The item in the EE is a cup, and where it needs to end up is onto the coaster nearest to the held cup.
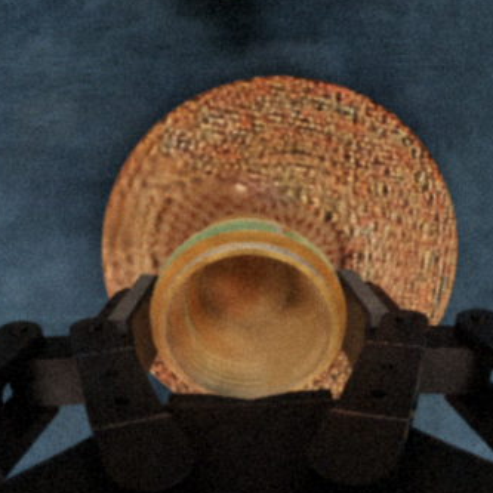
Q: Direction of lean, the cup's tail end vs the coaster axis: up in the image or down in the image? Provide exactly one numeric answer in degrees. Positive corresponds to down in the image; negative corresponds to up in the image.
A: 6

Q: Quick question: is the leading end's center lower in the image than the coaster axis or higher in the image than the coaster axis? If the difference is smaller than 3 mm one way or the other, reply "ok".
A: ok

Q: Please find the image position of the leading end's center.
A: (246, 272)

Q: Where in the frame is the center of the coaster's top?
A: (281, 264)

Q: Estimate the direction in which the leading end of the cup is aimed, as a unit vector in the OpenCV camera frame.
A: [-0.05, -0.04, 1.00]

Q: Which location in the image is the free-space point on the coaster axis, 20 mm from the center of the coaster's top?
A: (286, 275)

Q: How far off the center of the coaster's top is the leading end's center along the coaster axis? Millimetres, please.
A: Can't tell exactly when looking along the axis: about 0 to 14 mm. A look from the side would help.

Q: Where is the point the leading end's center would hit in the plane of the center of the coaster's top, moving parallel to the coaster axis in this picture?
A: (246, 267)

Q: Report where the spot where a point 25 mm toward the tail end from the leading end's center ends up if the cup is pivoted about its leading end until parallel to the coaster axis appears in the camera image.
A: (247, 289)
